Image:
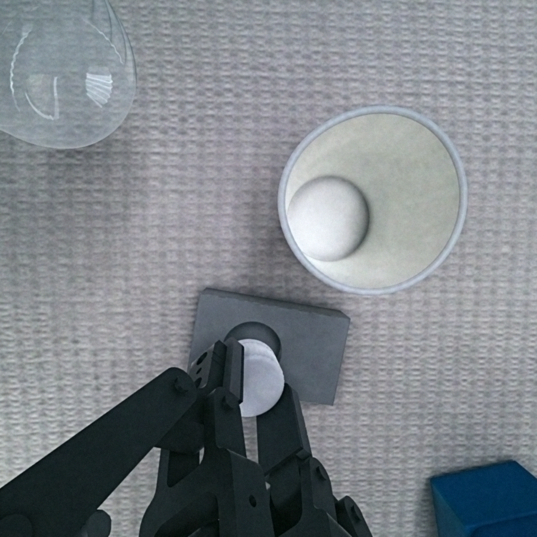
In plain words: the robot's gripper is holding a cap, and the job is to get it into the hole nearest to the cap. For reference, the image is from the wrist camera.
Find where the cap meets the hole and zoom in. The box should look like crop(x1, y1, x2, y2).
crop(180, 290, 310, 420)
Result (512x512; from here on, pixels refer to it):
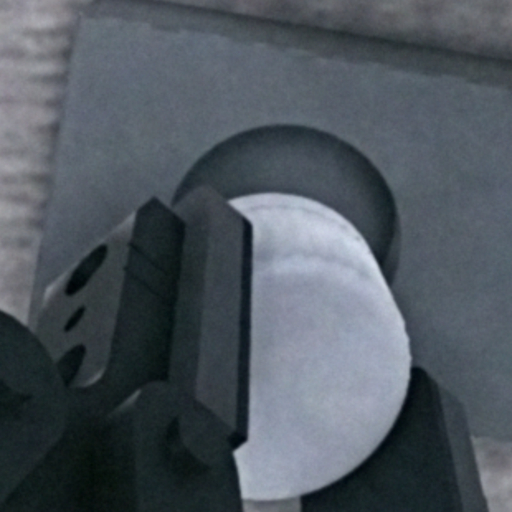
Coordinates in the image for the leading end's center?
(261, 308)
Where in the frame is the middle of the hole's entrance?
(283, 241)
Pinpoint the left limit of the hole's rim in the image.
(163, 235)
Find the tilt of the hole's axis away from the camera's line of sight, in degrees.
20
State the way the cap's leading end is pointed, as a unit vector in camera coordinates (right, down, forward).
[-0.22, -0.18, 0.96]
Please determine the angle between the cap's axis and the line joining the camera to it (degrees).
30
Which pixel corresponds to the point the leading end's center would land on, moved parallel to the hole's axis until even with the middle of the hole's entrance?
(265, 254)
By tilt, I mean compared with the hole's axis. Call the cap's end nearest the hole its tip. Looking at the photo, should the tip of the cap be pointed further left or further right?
It should be pointed further right.
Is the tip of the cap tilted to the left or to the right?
The tip is tilted to the left.
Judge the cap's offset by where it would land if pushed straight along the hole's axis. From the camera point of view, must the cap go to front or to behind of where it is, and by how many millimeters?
To front, 2 mm
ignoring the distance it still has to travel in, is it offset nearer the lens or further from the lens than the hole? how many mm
further from the lens, 2 mm
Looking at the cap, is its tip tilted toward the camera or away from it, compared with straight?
toward
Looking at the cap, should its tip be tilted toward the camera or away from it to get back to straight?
away
